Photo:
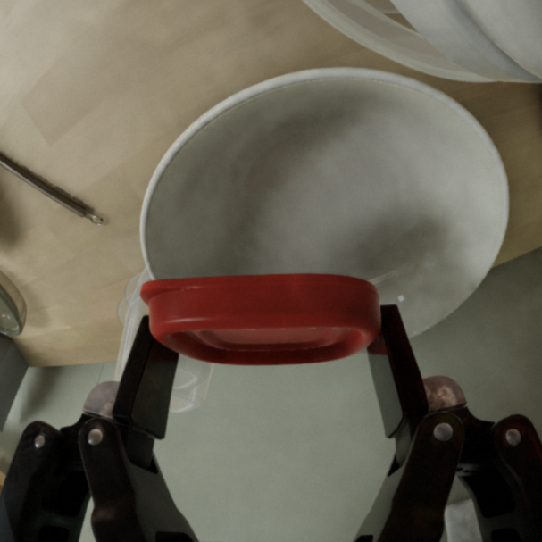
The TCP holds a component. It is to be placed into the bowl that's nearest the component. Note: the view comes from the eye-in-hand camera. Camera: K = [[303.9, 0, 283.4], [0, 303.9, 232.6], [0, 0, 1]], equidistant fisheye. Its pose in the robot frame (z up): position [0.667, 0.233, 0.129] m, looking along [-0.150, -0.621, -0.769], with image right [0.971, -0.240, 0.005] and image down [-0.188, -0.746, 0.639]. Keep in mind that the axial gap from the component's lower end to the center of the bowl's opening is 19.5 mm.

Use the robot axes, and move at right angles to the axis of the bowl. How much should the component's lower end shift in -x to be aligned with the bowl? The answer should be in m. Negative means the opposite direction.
-0.0244
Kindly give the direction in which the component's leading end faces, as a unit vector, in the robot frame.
[0.05, 0.30, -0.95]
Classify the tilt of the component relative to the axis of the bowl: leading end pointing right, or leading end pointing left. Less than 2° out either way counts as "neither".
neither
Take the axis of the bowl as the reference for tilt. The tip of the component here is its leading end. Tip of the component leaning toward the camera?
Yes
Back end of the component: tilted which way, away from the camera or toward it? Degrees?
Away from the camera, 18°
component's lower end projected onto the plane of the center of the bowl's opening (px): [265, 272]
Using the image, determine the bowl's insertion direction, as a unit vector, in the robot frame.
[0.00, 0.00, -1.00]
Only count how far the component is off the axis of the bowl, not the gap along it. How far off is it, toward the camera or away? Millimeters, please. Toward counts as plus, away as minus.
+4.2 mm
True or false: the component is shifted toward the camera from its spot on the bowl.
True
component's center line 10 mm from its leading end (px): [263, 346]
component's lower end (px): [263, 316]
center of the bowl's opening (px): [335, 275]
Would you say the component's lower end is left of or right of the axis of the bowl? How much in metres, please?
left, 0.0255 m
